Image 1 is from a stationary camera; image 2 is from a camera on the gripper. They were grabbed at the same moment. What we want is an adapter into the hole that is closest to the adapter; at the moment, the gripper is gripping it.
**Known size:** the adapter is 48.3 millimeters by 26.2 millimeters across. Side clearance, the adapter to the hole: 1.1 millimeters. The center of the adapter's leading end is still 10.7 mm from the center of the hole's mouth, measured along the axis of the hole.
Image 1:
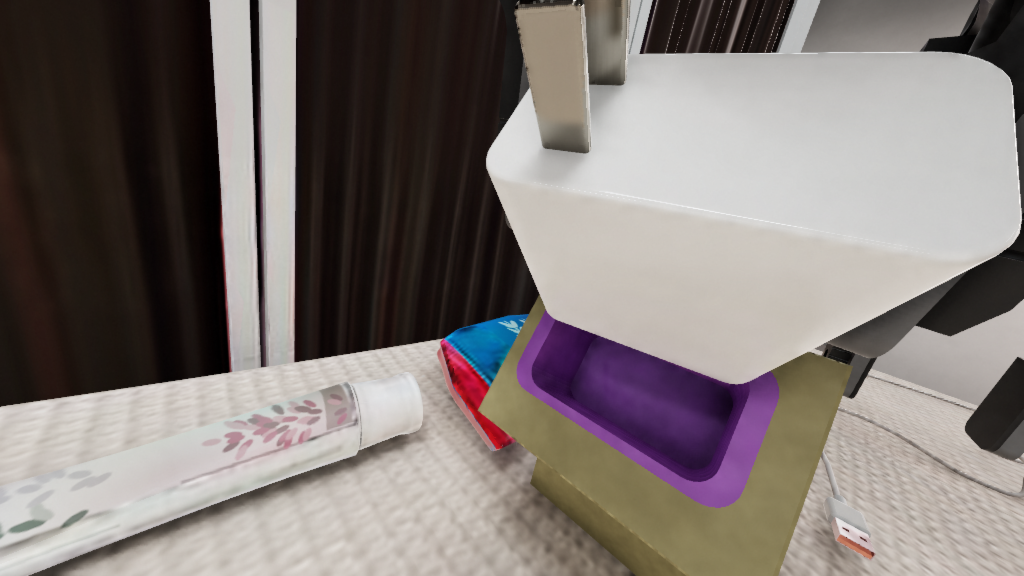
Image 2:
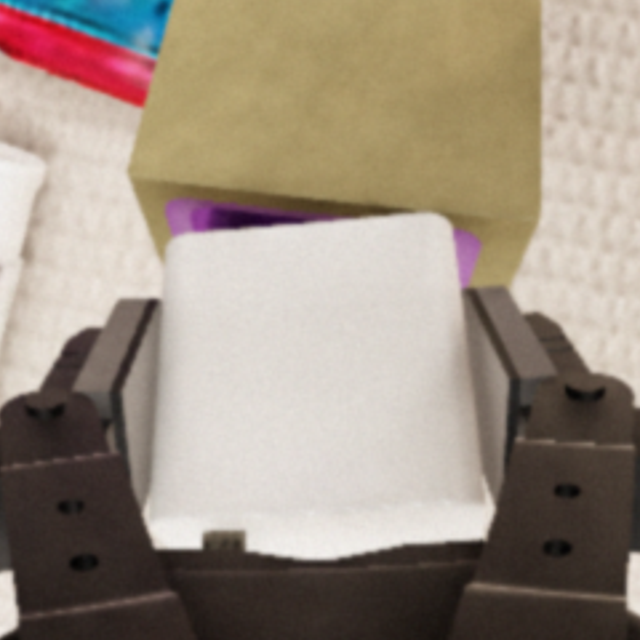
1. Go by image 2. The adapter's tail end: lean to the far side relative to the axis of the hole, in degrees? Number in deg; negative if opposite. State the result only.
-9
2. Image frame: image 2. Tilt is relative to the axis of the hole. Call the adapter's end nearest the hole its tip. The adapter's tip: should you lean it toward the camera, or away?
toward
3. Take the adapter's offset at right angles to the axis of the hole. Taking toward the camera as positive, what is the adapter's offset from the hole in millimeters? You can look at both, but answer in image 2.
19 mm
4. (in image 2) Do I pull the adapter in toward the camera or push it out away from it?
Push it out away from the camera, 19 mm.
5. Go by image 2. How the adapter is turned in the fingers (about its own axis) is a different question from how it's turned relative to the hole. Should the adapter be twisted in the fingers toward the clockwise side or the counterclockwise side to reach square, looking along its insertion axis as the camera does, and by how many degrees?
the clockwise side, 6 degrees
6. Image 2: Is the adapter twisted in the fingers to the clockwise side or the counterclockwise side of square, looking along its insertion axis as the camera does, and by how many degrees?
the counterclockwise side, 6 degrees
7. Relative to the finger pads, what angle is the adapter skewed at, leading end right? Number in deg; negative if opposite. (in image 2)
0
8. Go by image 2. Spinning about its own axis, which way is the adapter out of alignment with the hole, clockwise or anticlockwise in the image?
It's out anticlockwise.
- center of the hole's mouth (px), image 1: (623, 376)
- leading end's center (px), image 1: (648, 300)
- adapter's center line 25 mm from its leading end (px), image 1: (664, 242)
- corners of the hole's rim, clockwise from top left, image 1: (567, 298), (757, 373), (708, 494), (524, 379)
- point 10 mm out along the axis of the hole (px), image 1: (616, 369)
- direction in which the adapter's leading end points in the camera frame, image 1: [0.26, 0.45, 0.86]
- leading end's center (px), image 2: (312, 263)
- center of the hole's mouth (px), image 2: (321, 252)
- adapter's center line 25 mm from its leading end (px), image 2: (316, 394)
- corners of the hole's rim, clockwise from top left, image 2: (185, 204), (458, 235), (441, 293), (203, 264)
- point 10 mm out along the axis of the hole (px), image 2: (314, 299)
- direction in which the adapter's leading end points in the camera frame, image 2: [0.00, -0.74, 0.68]
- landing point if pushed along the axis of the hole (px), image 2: (320, 209)
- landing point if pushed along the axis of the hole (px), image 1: (653, 314)
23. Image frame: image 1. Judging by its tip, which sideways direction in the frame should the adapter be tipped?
Right
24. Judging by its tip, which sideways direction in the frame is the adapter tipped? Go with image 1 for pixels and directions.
Left
